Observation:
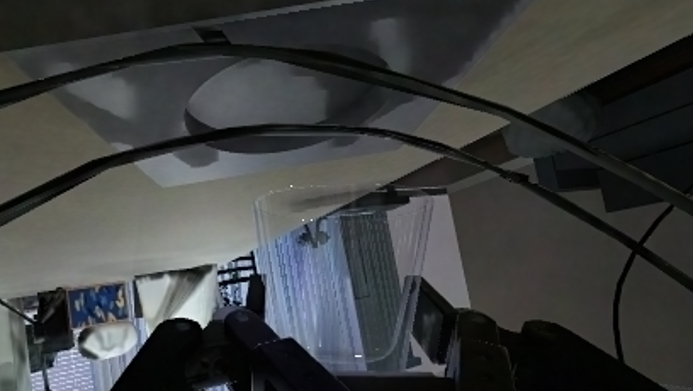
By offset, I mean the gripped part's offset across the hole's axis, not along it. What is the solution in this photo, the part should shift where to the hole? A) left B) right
A
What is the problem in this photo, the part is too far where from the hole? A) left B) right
B
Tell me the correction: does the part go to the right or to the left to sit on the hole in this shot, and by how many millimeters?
To the left, 14 millimeters
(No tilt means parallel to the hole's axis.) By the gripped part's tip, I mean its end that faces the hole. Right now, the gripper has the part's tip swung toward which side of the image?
Right
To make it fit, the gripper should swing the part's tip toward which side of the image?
Left
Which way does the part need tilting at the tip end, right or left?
Left
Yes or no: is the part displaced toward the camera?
No
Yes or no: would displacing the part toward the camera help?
Yes
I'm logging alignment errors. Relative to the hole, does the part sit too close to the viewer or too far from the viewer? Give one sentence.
It sits too far from the viewer.
